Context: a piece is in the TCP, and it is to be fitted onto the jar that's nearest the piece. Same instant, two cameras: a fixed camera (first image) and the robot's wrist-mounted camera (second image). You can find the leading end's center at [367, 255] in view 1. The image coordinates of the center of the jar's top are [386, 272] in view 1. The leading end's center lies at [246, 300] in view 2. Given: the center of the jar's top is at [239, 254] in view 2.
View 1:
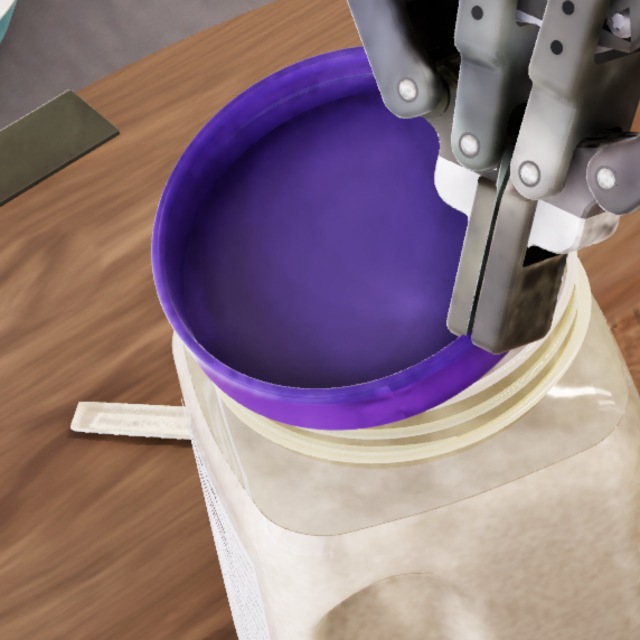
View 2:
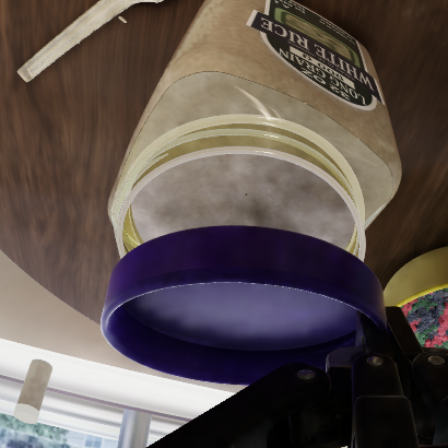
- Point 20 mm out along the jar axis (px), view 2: [234, 298]
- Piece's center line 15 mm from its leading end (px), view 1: [348, 219]
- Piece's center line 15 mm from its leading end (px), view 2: [244, 341]
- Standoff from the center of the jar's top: 13.8 mm
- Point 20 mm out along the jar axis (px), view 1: [375, 210]
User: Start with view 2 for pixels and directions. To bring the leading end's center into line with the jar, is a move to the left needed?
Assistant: Yes
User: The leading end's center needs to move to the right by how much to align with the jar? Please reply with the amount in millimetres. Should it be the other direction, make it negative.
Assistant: -4.2
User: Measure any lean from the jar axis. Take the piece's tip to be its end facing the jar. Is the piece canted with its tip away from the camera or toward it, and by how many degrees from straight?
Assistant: Tip toward the camera, 14°
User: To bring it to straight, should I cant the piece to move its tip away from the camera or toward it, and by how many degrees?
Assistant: Tip away from the camera, 14°
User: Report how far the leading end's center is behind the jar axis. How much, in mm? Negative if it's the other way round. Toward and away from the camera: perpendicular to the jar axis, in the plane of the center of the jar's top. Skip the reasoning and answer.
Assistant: +7.6
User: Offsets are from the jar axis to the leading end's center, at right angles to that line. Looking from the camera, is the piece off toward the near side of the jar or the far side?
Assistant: Far side
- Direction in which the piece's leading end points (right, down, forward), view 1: [0.29, 0.55, 0.78]
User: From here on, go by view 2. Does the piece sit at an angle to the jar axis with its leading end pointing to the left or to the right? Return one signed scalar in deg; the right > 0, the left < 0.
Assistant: -2
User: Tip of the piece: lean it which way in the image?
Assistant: Right
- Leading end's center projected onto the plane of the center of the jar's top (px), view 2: [249, 270]
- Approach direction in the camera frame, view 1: [0.14, 0.72, 0.68]
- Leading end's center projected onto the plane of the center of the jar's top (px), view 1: [374, 298]
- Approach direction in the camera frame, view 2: [0.00, -0.79, 0.61]
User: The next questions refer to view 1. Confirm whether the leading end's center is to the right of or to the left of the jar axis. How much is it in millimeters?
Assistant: Left, 3.7 mm
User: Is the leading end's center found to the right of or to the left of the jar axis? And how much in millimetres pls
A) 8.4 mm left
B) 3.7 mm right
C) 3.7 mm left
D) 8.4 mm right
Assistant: C
